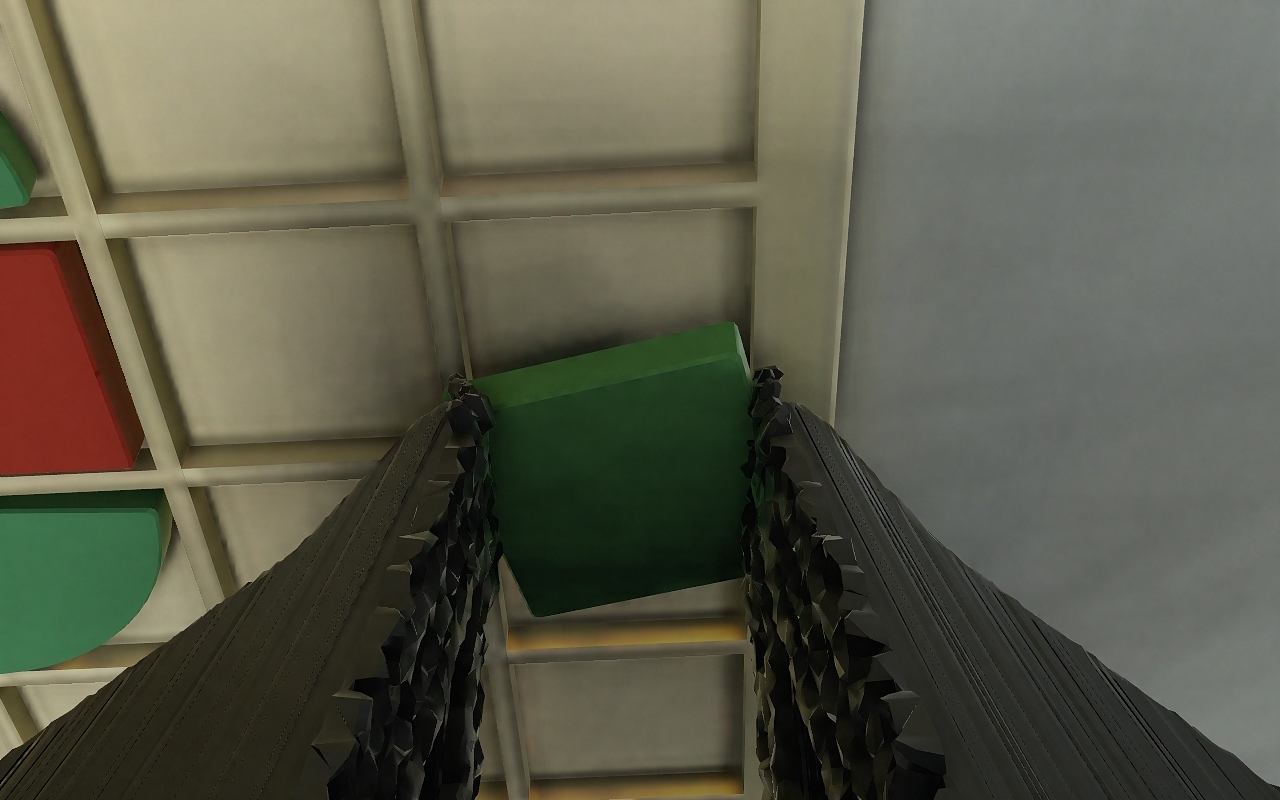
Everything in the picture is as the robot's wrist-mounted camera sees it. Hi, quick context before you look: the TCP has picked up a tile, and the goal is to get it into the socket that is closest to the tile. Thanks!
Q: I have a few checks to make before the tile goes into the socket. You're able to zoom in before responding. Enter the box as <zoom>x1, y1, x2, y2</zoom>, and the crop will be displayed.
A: <zoom>360, 80, 960, 680</zoom>
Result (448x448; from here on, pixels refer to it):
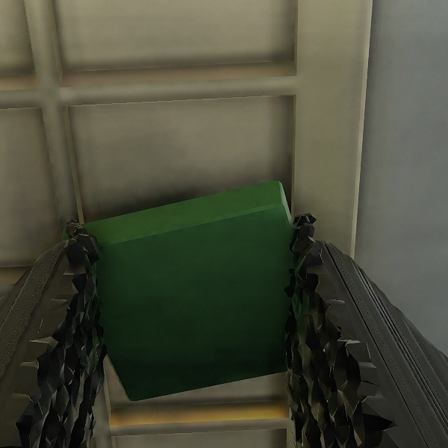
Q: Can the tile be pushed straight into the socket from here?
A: Not yet. Turn the tile 13 deg clockwise, as seen from its rear end. Shift the tile 0.2 cm left and 0.6 cm to the near side. Then slide it straight in.
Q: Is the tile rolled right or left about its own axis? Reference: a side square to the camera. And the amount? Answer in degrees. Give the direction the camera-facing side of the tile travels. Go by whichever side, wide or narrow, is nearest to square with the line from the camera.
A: Left, 15 deg
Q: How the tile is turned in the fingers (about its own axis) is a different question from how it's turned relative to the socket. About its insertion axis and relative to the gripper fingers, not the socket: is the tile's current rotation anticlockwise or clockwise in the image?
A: anticlockwise
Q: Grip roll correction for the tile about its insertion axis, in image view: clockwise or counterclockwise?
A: clockwise
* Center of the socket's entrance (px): (184, 193)
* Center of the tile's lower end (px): (199, 284)
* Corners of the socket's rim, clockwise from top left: (59, 103), (297, 93), (294, 272), (87, 280)
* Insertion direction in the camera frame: [-0.02, -0.64, 0.77]
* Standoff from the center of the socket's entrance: 1.0 cm
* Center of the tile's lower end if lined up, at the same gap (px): (184, 245)
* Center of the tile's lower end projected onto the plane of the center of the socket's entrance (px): (198, 231)
